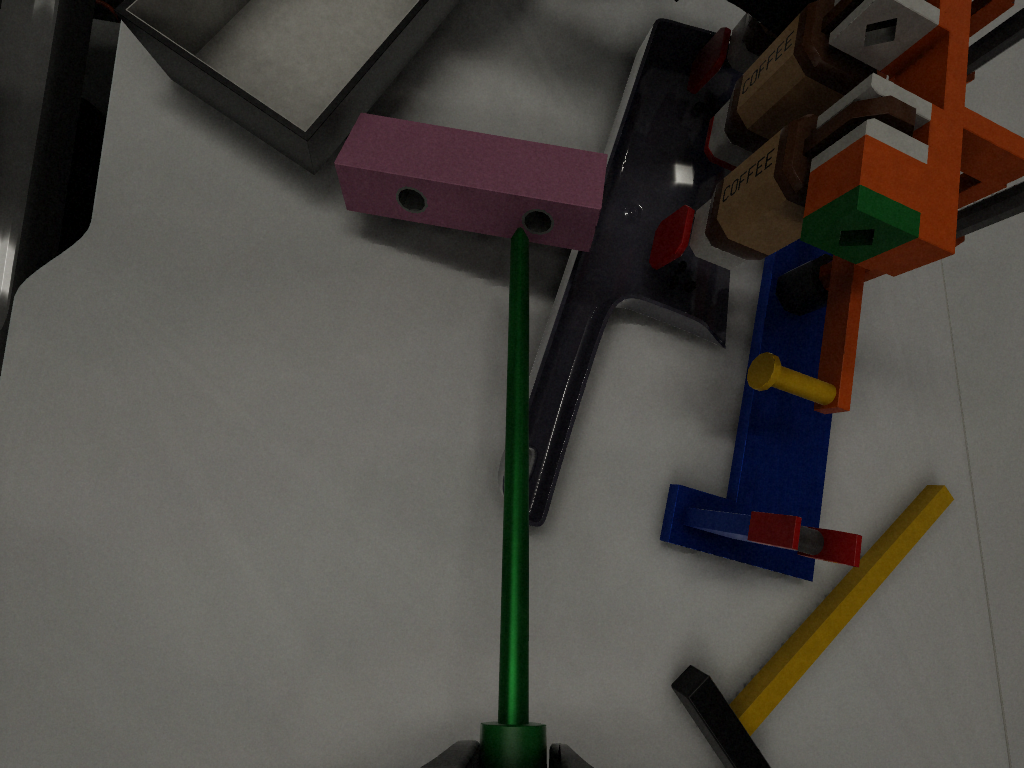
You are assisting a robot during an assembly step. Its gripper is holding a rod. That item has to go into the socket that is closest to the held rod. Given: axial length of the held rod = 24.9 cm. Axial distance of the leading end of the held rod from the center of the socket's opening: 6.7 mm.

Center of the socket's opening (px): (537, 222)
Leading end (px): (519, 229)
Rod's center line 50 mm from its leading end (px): (518, 308)
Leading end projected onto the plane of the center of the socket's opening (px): (522, 220)
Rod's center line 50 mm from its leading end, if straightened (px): (502, 307)
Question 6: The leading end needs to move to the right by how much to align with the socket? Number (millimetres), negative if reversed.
+8.0
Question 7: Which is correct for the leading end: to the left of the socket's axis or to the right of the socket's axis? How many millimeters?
Left, 8.0 mm
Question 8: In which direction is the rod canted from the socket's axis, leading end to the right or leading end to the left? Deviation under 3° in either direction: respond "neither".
Left
